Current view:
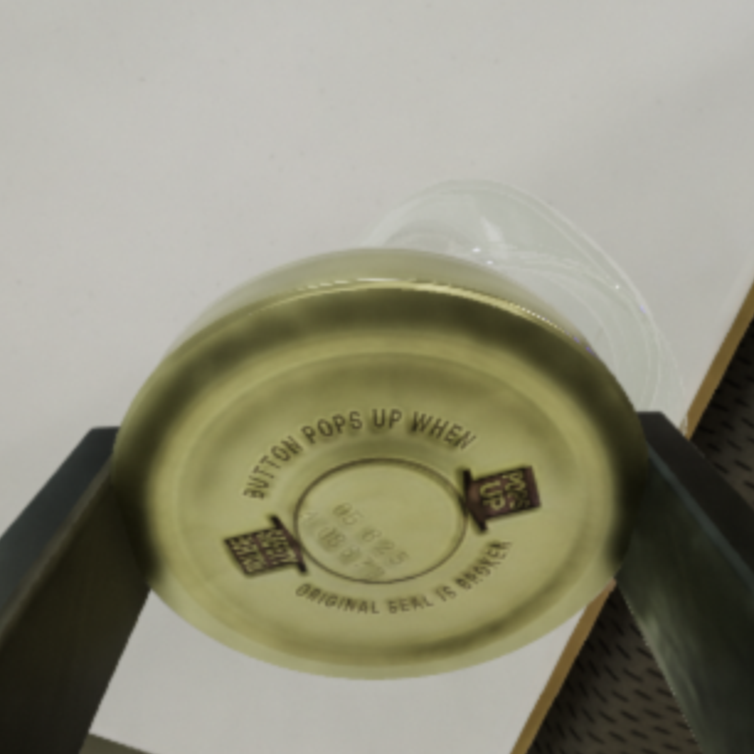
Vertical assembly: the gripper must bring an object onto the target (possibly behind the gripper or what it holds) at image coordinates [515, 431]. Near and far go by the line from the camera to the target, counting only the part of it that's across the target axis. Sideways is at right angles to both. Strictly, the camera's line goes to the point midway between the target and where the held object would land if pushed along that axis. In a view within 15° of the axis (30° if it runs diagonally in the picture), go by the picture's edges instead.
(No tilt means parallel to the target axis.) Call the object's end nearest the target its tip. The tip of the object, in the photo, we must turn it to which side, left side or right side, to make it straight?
left

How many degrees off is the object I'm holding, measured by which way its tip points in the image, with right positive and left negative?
6°
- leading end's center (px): (380,465)
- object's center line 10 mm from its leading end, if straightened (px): (381,501)
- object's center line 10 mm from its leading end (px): (381,522)
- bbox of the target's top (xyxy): [342, 257, 688, 590]
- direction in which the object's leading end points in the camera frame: [-0.02, -0.43, 0.90]
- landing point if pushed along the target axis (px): (379,437)
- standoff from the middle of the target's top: 10.3 mm

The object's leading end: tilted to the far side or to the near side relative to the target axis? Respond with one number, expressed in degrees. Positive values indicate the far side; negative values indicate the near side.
-16
